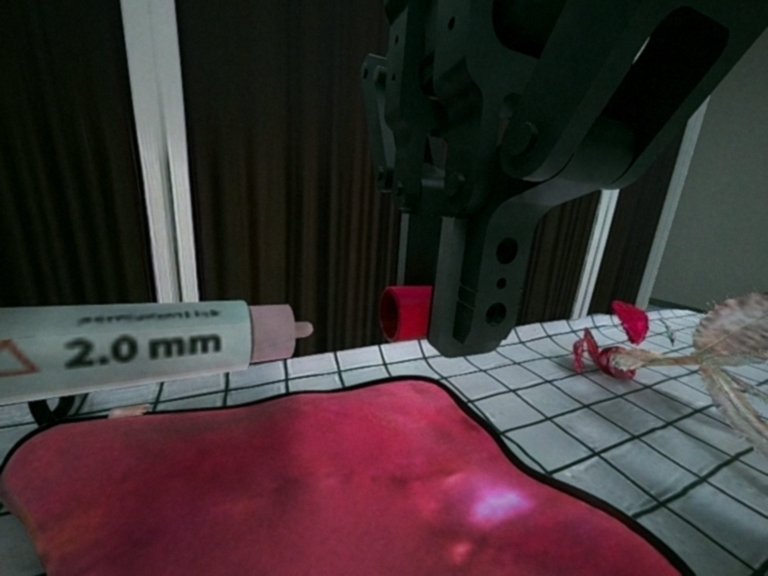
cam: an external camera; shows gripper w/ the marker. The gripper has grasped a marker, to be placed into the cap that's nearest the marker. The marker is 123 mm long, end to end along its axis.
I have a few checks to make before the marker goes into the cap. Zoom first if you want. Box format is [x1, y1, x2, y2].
[50, 100, 460, 510]
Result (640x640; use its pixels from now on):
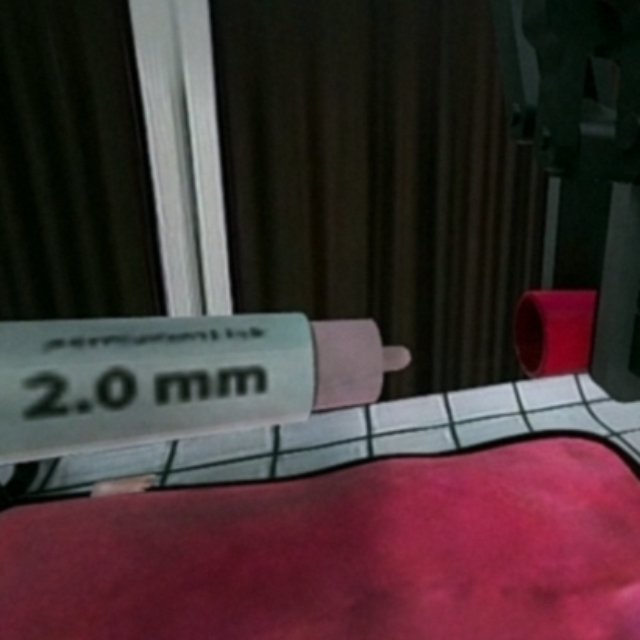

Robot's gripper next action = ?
Swing the marker's back end 11.7° away from the camera, pivoting on its leading end. Move the marker 2 mm up in the image and 5 mm away from the camera. Then guide it straight in.

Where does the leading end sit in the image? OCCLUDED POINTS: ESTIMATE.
(409, 356)

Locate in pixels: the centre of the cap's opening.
(528, 335)

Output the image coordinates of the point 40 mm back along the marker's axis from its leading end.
(67, 386)

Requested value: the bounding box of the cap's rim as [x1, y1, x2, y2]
[515, 298, 544, 372]

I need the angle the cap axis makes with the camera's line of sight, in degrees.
68.0°

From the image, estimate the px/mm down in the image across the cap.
5.3

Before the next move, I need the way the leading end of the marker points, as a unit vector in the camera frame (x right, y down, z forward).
[0.84, -0.01, 0.54]

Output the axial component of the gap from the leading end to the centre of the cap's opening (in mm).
23 mm

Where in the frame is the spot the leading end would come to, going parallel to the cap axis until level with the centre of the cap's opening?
(541, 345)
